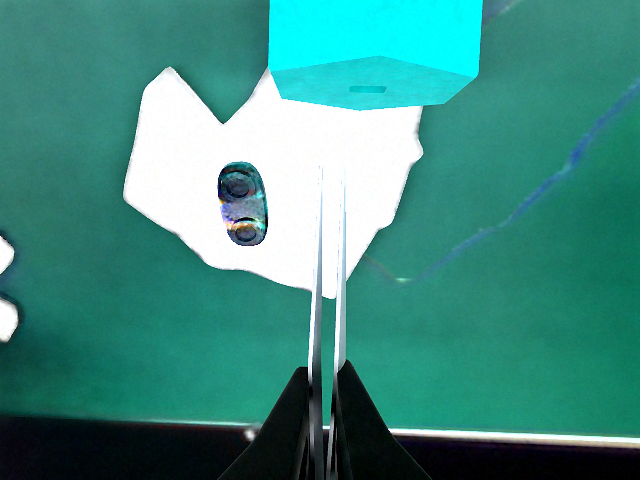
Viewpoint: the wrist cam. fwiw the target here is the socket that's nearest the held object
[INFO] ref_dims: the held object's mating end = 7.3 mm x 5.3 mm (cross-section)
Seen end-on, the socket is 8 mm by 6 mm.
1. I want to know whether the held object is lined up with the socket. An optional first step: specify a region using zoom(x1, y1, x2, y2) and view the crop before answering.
zoom(210, 20, 470, 280)
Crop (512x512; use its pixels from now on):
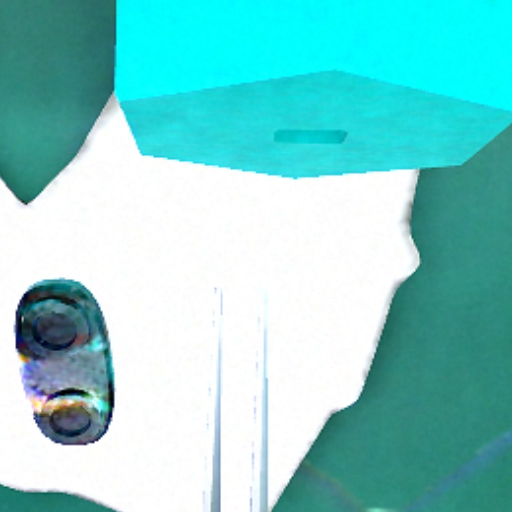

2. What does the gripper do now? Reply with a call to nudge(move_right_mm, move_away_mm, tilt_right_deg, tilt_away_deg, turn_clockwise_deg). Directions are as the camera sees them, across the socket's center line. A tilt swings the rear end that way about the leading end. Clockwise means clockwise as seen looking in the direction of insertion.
nudge(7.1, -0.3, 0, 0, 15)

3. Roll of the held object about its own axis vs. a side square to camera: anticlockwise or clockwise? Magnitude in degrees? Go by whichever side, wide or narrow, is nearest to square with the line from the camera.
anticlockwise, 14°
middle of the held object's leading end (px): (240, 286)
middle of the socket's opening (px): (309, 136)
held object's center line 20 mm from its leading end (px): (236, 461)
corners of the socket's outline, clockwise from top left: (275, 128), (349, 131), (342, 144), (272, 142)
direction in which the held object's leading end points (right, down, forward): [0.02, -1.00, -0.07]
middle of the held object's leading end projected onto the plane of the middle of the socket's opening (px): (246, 136)
